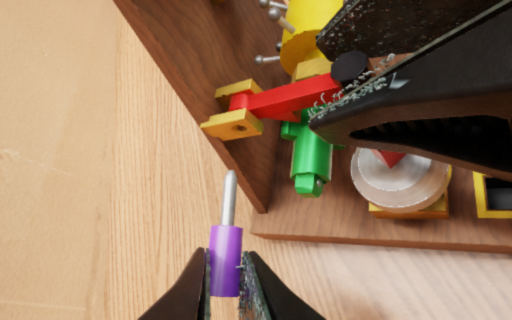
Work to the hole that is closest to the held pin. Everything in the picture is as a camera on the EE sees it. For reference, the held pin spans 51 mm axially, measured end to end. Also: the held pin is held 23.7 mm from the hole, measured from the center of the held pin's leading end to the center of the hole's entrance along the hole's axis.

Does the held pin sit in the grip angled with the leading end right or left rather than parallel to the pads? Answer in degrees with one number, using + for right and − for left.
0
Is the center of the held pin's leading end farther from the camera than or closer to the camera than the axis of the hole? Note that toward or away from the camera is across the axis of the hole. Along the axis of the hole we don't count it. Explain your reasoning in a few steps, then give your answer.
Leading end at (231, 170), hole at (240, 129)
Gap along the axis ≈ 23.7 mm
Pushed straight in, it lands at (240, 123)
Its miss has a component of 5.5 px closer to the camera
Scale that way ≈ 0.96 px/mm
Offset = 5.5 / 0.96 = 5.7 mm
Answer: closer
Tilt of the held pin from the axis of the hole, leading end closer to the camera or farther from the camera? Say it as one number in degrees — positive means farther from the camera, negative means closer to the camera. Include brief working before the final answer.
If it were straight, the held pin would be seen about 71° from end-on
It's seen about 71° from end-on
Its tail end leans 71 - 71 = 0°
Answer: 0
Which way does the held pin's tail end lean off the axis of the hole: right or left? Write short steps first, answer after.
Leading end at (231, 170)
50 mm back along its center line: (221, 293)
If it were straight, that would be at (208, 291)
The difference has a component of 12.7 px right
At about 2.6 px/mm, that's 12.7 / 2.6 = 4.9 mm
Its tail end leans asin(4.9 / 50) = 6° that way, so its leading end points left
Answer: right
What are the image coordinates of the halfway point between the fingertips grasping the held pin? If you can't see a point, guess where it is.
(224, 261)
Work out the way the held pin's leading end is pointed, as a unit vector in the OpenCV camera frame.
[0.05, -0.93, 0.36]
